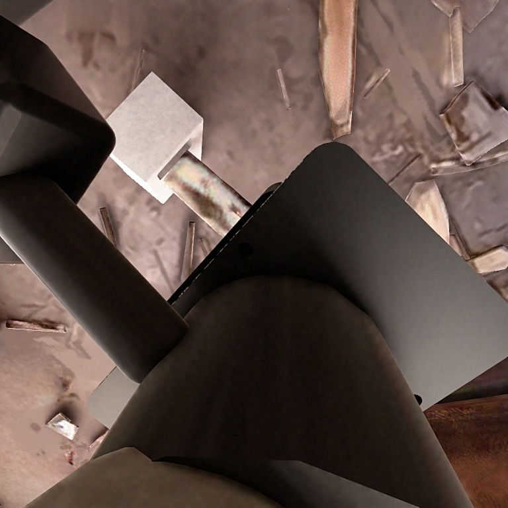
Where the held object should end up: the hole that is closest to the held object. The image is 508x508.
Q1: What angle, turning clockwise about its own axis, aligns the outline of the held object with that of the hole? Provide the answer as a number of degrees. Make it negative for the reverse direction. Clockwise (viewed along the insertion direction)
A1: +4

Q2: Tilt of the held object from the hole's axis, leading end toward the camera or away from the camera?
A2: away

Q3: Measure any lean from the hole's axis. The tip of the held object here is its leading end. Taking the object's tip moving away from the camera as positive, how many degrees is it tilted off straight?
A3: 4°

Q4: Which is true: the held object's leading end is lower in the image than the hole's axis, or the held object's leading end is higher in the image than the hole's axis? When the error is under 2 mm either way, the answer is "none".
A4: lower

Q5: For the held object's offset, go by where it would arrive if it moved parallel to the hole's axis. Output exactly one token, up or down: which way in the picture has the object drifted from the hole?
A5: down

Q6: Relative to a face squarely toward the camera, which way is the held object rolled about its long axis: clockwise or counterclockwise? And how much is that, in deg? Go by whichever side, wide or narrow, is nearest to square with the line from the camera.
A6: clockwise, 5°

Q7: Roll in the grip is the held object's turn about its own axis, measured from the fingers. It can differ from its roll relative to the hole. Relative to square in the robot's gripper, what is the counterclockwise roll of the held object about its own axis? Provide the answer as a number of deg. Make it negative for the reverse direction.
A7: -19
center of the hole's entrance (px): (175, 159)
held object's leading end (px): (174, 166)
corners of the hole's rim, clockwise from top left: (192, 136), (192, 145), (160, 181), (156, 175)
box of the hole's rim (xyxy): [156, 136, 192, 181]
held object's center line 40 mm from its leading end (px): (231, 215)
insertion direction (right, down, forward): [-0.75, -0.64, -0.16]
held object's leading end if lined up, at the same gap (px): (178, 161)
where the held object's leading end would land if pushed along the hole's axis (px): (171, 163)
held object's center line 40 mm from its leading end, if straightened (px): (231, 215)
